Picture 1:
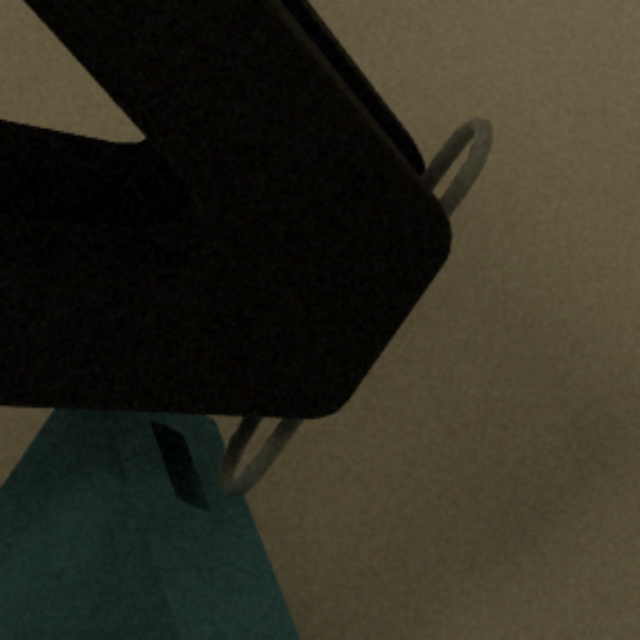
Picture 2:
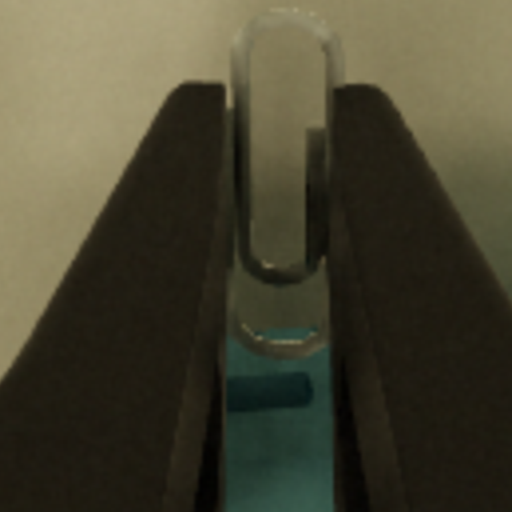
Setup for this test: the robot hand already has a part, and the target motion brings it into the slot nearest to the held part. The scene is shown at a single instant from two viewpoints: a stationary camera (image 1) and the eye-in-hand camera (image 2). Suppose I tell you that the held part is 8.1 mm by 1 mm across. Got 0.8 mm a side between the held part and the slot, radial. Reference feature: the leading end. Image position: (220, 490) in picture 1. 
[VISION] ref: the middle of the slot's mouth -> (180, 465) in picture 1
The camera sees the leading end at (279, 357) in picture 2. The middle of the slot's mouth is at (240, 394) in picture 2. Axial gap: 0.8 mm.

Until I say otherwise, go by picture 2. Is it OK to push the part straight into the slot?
Not yet. Roll the part 11° anticlockwise, as seen from its rear end. Move the part 0.003 m to the left and 0.002 m nearer to the camera. Then slide it straight in.
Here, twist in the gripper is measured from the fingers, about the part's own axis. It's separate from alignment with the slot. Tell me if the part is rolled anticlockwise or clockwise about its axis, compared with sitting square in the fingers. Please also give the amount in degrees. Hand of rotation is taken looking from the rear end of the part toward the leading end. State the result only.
5° clockwise
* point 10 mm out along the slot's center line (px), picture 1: (266, 340)
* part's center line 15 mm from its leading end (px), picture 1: (355, 302)
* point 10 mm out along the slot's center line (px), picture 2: (238, 285)
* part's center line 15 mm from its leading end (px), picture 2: (278, 189)
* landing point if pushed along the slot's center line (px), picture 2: (279, 366)
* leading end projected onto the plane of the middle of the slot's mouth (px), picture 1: (213, 500)
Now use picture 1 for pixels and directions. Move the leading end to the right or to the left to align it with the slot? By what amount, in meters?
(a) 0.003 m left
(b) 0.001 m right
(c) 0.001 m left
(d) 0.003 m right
a
